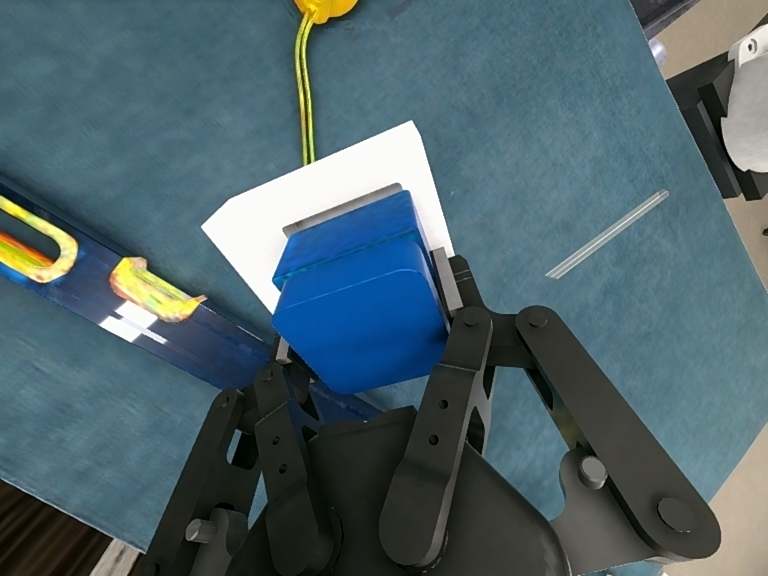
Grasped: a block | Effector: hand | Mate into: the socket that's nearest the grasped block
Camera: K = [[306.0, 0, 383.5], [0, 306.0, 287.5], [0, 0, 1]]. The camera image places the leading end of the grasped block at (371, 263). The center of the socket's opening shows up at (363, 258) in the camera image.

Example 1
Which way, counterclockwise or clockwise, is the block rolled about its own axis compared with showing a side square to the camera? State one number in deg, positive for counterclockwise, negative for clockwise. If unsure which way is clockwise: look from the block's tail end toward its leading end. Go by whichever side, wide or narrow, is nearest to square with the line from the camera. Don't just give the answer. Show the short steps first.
Across its leading end, its midline runs from (319, 281) to (428, 244)
Square to the camera, that would run from (312, 263) to (430, 264)
So it's rolled about 24° counterclockwise
Answer: 24
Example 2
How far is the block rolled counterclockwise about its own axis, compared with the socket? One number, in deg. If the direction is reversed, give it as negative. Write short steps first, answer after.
Across its leading end, its midline runs from (319, 281) to (428, 244)
Matched to the socket, that would run from (319, 281) to (429, 244)
So it's rolled about 1° counterclockwise
Answer: 1
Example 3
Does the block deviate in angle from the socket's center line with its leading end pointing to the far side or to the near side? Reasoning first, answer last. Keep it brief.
If it were straight, the block would be seen about 32° from end-on
It's seen about 35° from end-on
Its tail end leans 35 - 32 = 3° to the far side, so its leading end points to the near side
Answer: near side
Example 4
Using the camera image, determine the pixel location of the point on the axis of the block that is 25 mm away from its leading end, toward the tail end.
(371, 294)
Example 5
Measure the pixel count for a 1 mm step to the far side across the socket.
1.6
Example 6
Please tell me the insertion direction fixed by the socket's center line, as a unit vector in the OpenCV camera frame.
[-0.02, -0.60, 0.80]
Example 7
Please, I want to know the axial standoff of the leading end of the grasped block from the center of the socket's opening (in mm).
4.3 mm
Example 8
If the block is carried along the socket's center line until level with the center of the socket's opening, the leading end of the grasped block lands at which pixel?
(371, 259)
